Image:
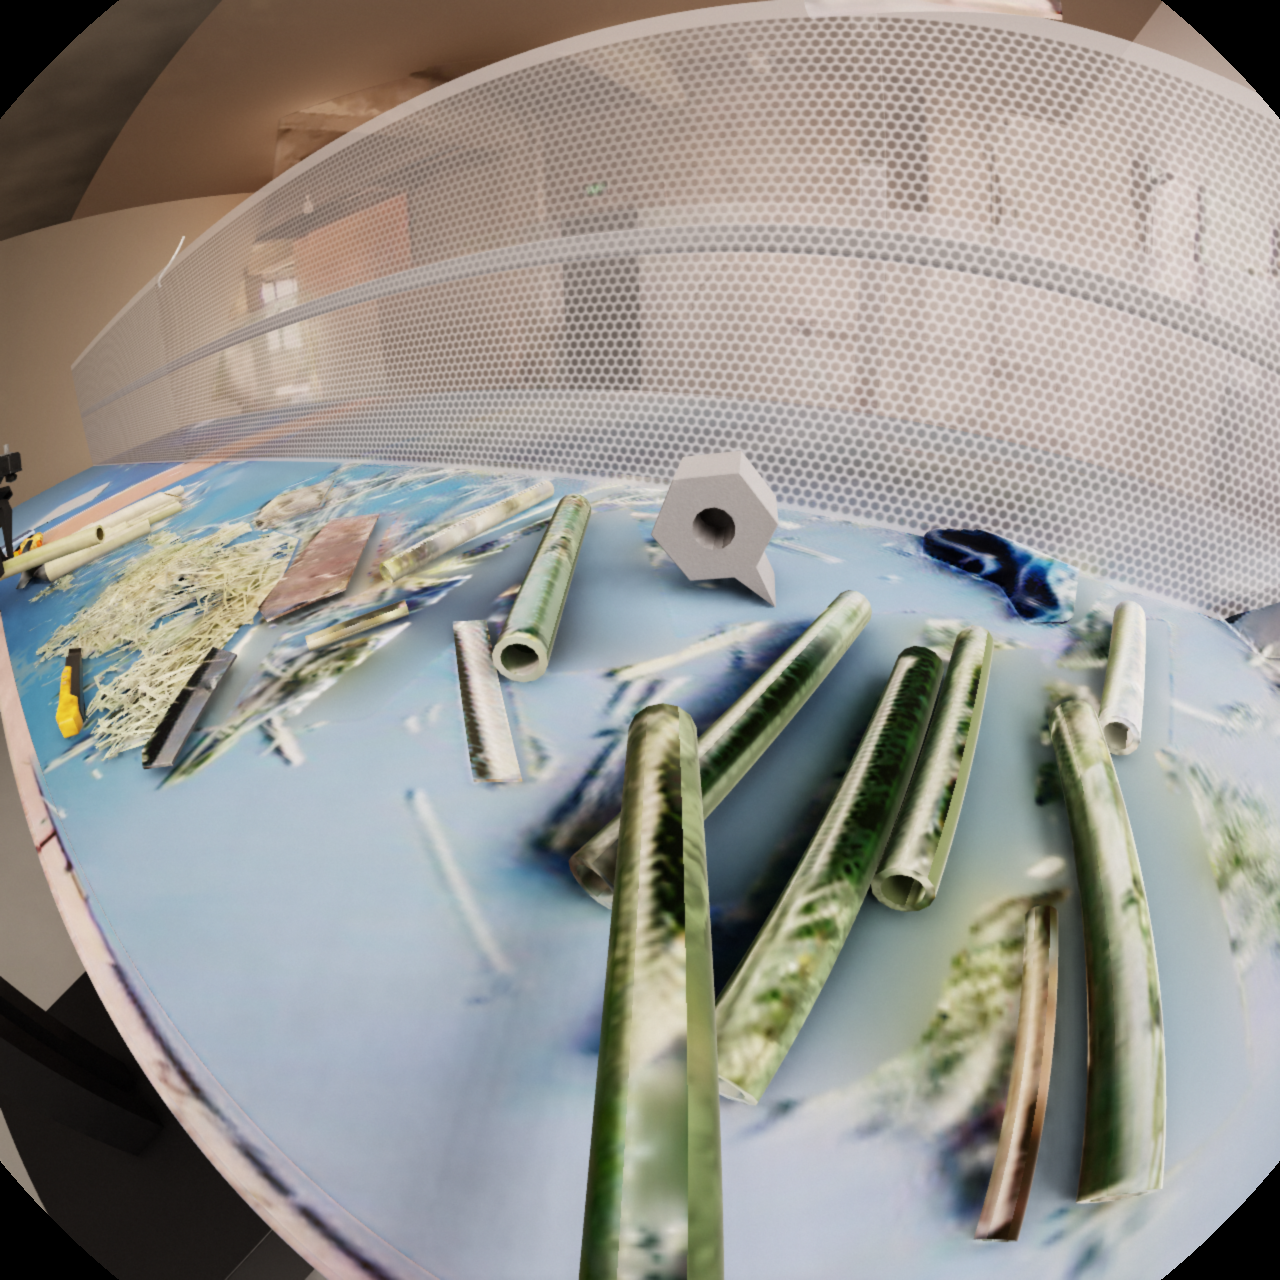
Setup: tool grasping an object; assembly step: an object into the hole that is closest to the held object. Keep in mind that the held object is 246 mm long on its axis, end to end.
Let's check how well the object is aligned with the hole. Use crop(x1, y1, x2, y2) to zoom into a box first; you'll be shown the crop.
crop(380, 450, 990, 1060)
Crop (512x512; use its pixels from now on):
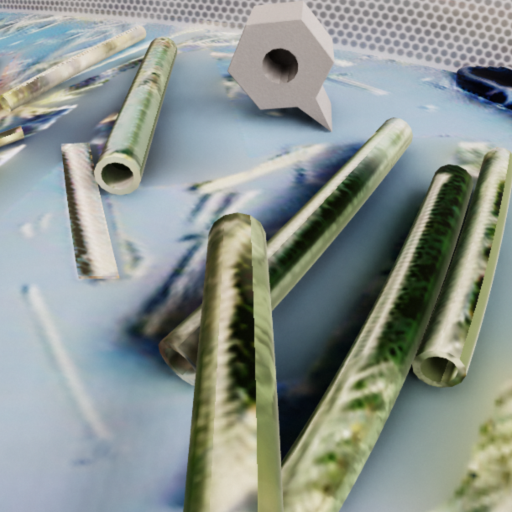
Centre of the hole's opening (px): [280, 66]
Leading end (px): [237, 237]
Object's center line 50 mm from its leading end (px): [236, 322]
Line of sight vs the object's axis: 36°
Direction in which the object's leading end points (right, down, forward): [0.03, -0.44, 0.90]
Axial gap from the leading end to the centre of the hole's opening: 179.8 mm
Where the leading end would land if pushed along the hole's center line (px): [273, 72]
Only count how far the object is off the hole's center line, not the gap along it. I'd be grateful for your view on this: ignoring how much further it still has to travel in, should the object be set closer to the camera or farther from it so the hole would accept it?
closer
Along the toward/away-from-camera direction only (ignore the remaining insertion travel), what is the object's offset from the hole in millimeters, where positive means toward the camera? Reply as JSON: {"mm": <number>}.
{"mm": -5.7}
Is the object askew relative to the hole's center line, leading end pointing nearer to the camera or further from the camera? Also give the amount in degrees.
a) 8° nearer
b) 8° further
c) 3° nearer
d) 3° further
b
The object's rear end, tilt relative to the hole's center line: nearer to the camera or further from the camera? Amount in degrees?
Nearer, 8°
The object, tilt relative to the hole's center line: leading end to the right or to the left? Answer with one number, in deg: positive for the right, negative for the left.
-8
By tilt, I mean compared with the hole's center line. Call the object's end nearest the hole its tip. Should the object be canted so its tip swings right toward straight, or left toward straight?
Right
